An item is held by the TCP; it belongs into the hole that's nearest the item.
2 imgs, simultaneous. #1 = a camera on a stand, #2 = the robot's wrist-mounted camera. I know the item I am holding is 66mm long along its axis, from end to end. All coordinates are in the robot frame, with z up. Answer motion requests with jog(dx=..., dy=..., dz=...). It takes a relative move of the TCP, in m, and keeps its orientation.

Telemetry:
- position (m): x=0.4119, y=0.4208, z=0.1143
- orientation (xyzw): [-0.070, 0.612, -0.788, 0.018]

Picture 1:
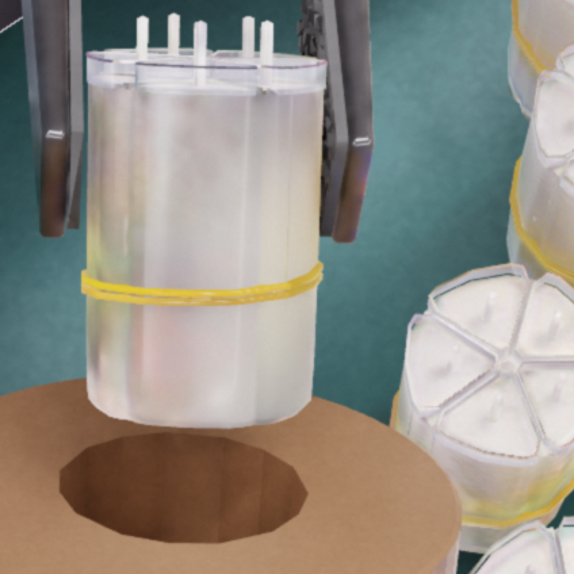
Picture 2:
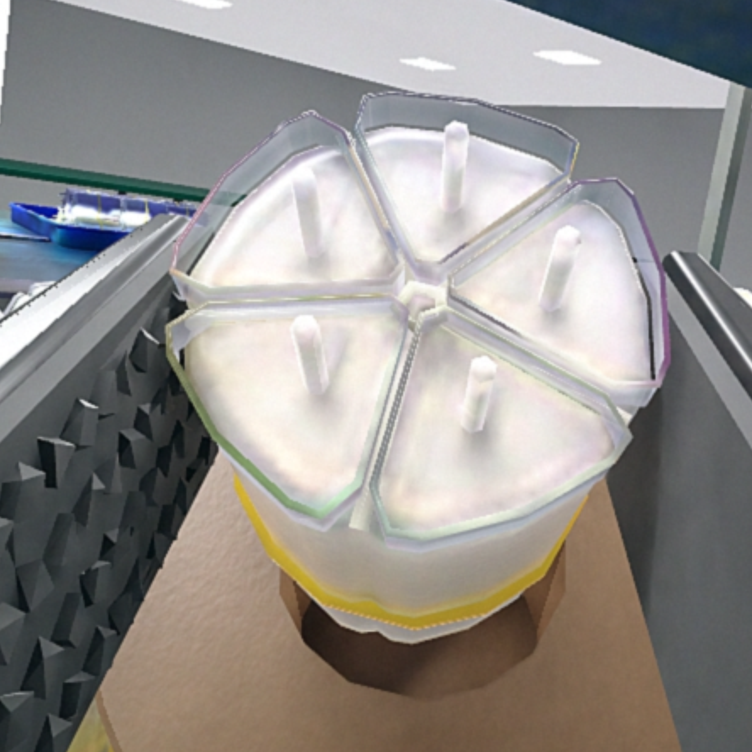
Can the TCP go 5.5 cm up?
jog(dx=0.0000, dy=0.0000, dz=0.0550)
